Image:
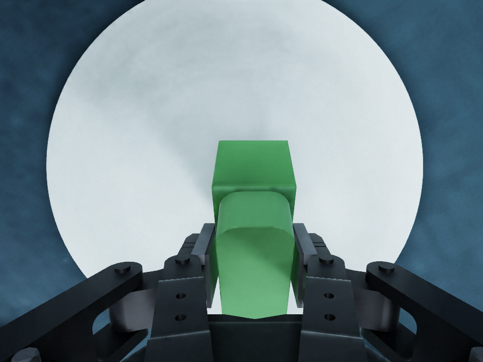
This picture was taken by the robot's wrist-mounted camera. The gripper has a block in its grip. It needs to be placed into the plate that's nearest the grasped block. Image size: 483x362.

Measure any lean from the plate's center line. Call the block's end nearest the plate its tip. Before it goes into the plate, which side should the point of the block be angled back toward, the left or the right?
It should be angled back toward the right.
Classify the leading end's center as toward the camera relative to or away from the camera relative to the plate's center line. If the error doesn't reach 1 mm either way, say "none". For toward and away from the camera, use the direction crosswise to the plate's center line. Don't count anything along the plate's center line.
Toward
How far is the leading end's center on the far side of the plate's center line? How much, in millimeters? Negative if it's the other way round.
-4.6
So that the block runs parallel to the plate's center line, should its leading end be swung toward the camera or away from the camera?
Away
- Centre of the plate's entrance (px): (232, 193)
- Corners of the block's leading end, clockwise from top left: (217, 139), (288, 139), (281, 239), (224, 239)
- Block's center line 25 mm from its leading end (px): (253, 228)
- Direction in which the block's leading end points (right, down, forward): [-0.01, -0.62, 0.78]
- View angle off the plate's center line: 17°
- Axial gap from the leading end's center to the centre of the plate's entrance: 12.7 mm
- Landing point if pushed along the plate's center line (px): (253, 188)
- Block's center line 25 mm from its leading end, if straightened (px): (252, 211)
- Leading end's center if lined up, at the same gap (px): (230, 200)
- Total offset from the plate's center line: 11.9 mm
